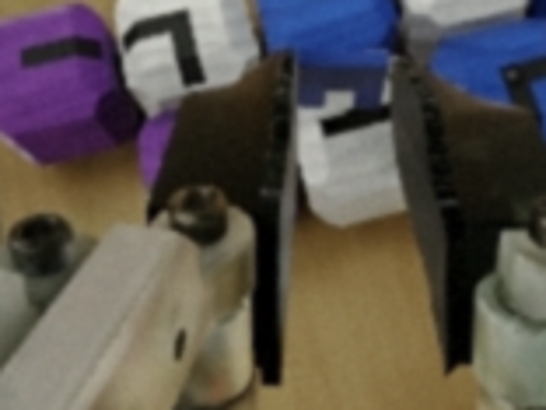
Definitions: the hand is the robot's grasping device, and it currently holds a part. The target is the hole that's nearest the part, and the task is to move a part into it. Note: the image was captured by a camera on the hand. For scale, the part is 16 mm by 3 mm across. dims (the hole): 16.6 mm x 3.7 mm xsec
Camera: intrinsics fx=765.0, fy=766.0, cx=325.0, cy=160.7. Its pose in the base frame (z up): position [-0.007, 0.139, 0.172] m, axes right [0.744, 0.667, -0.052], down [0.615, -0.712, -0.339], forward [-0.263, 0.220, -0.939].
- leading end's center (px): (338, 106)
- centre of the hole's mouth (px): (362, 117)
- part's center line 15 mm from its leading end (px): (341, 75)
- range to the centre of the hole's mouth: 15.4 cm
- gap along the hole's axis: 5.1 mm
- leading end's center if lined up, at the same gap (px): (362, 106)
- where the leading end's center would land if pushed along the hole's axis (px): (339, 116)
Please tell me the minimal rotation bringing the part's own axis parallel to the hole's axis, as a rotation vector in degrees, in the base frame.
[1, -5, 0]
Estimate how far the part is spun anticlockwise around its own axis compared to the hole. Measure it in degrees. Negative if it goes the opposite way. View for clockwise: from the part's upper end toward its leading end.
-14
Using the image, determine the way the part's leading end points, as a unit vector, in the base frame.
[-0.08, -0.01, -1.00]
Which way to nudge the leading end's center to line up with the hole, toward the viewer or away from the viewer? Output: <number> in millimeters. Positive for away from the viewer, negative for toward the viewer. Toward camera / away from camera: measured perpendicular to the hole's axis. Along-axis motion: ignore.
-0.4
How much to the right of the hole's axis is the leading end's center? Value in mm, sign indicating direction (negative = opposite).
-4.6
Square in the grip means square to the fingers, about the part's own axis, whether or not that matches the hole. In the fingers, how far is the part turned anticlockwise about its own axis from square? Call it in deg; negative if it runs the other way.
0
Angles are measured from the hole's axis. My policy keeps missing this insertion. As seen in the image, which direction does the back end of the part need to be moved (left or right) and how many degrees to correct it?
Left, 4 degrees
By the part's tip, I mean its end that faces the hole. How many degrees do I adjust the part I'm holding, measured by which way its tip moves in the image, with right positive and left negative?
4°
